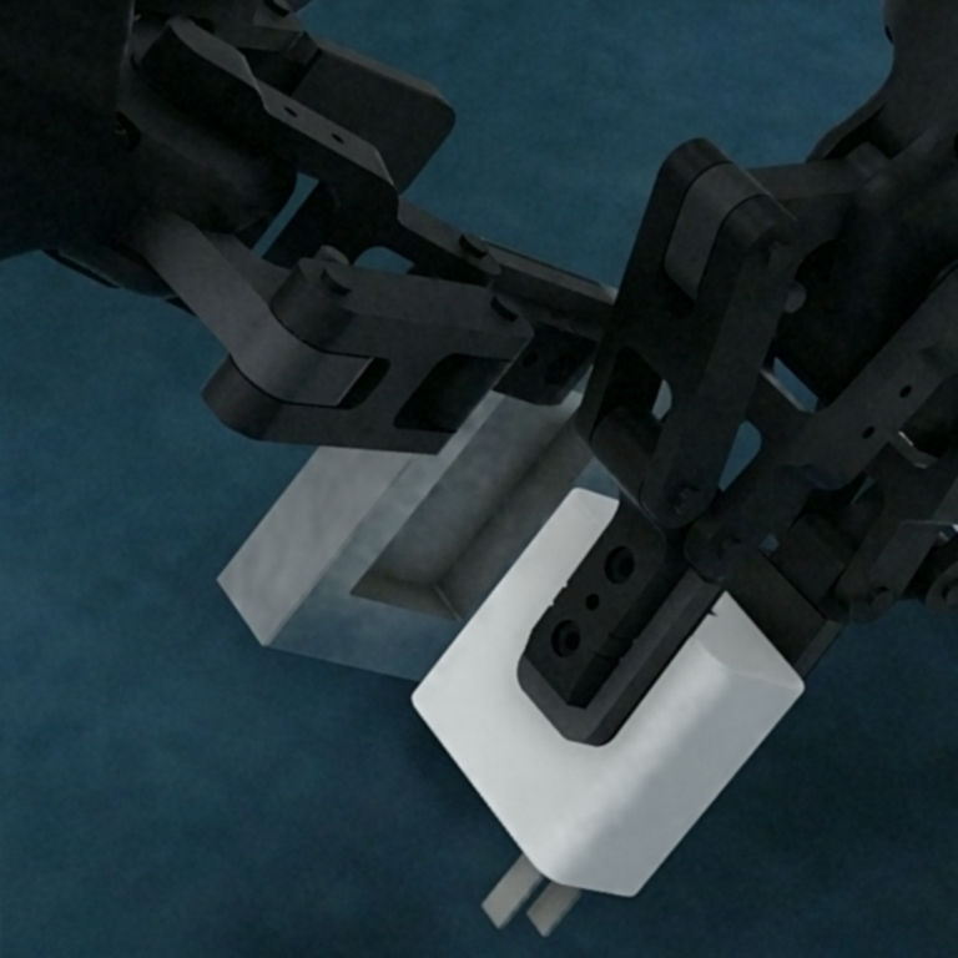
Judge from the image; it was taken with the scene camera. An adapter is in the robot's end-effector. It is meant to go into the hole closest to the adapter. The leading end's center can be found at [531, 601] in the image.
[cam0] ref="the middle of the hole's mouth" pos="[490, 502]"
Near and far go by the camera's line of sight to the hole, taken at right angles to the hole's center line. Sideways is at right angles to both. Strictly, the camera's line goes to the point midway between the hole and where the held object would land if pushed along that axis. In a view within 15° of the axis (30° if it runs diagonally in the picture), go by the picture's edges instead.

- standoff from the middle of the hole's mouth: 19 mm
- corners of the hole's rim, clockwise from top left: [522, 373], [631, 410], [459, 622], [347, 594]
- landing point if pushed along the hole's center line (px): [478, 532]
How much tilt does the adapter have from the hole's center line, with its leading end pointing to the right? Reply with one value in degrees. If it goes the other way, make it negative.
-1
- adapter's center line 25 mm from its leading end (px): [603, 691]
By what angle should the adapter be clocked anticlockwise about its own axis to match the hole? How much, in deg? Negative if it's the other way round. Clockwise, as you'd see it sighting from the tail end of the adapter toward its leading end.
0
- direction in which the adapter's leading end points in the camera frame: [-0.51, -0.62, 0.60]
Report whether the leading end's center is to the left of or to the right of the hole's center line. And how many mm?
5 mm left
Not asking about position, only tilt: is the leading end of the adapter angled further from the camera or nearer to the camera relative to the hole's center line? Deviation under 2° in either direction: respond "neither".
neither
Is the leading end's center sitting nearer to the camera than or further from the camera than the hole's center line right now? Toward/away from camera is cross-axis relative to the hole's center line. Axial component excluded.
further
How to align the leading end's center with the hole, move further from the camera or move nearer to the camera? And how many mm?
5 mm nearer
